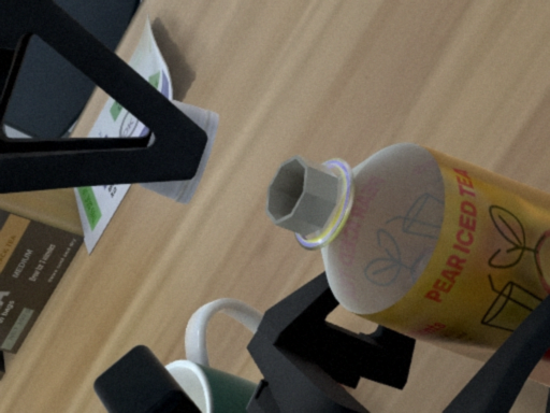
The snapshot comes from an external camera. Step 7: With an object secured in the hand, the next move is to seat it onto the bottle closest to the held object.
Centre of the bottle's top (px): (286, 189)
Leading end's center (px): (201, 159)
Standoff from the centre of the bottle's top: 32.2 mm
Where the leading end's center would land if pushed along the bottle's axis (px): (285, 191)
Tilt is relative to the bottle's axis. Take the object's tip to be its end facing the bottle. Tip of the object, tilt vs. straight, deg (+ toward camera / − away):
18.1°
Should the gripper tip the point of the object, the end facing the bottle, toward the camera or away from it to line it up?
Away from it
